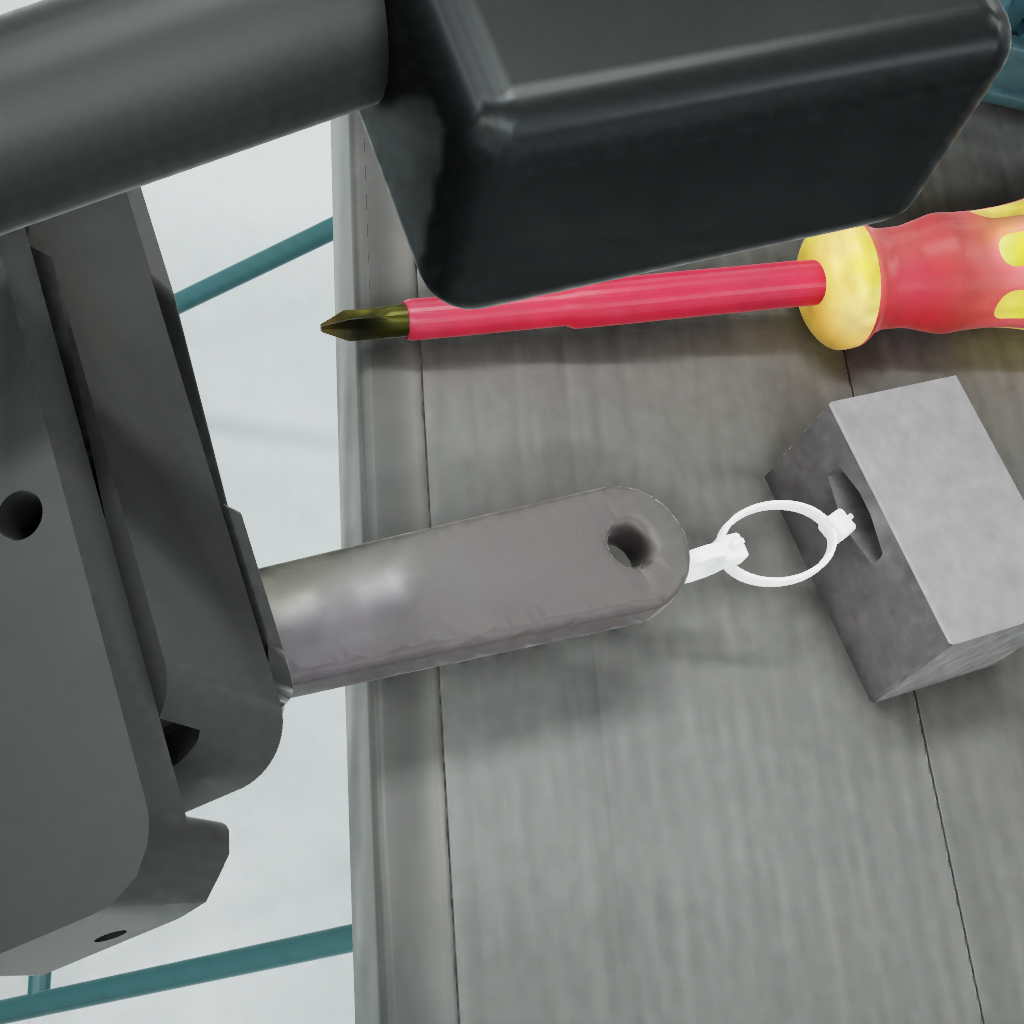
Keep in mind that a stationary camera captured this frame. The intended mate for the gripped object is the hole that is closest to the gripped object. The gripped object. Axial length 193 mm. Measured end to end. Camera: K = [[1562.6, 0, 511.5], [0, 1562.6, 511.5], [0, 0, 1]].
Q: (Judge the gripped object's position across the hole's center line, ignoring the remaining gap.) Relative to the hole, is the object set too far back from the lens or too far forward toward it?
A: Too far back from the lens, 1 mm.

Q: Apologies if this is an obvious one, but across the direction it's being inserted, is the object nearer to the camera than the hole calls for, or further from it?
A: further

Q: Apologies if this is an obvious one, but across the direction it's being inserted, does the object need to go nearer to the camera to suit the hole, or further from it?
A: nearer

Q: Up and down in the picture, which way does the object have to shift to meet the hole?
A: Up

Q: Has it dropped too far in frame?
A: Yes

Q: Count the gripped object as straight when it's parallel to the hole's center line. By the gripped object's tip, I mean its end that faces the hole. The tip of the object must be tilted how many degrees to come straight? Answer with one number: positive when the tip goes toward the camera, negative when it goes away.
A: +2°

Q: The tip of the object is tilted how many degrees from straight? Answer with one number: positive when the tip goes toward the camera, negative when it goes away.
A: -2°
